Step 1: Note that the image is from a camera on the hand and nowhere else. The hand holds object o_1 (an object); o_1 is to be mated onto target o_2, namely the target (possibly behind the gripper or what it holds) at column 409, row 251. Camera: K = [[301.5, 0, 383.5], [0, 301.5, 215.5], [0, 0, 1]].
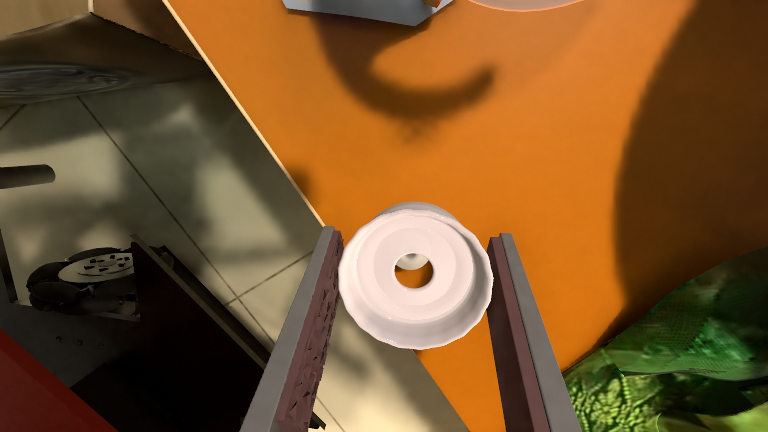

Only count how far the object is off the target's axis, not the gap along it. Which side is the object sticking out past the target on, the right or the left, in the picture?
right

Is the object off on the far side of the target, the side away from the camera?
No

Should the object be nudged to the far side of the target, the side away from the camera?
Yes

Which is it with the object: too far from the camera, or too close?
Too close to the camera, 1.8 mm.
